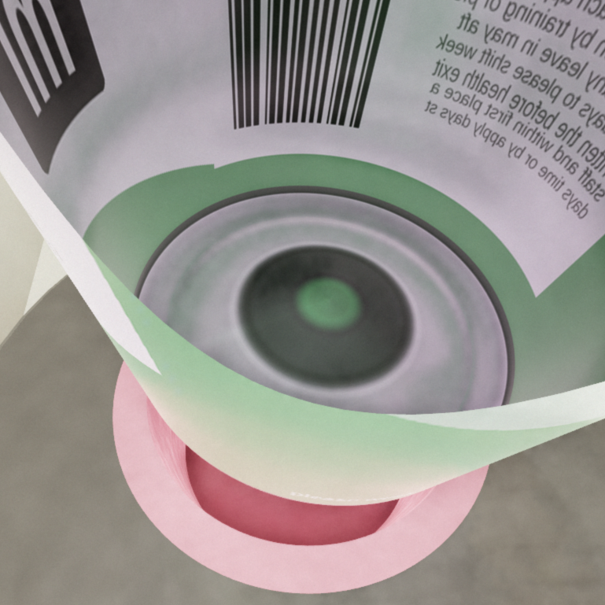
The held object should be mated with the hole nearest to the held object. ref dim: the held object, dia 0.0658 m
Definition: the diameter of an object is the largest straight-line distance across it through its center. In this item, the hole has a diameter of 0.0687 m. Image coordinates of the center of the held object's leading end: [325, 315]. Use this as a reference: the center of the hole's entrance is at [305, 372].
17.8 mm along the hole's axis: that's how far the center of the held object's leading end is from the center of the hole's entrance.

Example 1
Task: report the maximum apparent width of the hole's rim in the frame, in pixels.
315 px
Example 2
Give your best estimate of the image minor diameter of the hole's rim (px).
275 px
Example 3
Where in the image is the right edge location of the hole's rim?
[459, 394]
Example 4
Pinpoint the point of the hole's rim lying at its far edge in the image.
[320, 269]
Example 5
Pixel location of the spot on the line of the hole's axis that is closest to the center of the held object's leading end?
[311, 321]
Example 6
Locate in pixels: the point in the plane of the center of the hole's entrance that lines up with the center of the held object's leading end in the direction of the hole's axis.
[316, 367]
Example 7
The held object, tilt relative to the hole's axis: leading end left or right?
left
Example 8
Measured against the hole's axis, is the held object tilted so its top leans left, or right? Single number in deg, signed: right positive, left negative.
4
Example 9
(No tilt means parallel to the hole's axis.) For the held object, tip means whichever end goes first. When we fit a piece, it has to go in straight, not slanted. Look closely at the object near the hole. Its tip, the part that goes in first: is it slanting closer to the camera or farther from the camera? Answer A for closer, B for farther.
B
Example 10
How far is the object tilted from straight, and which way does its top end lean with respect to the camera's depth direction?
3 degrees, top end toward the camera
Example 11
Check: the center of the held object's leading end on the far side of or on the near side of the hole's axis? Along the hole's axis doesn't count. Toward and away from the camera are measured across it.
far side
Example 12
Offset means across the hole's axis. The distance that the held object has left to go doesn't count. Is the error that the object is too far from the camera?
Yes
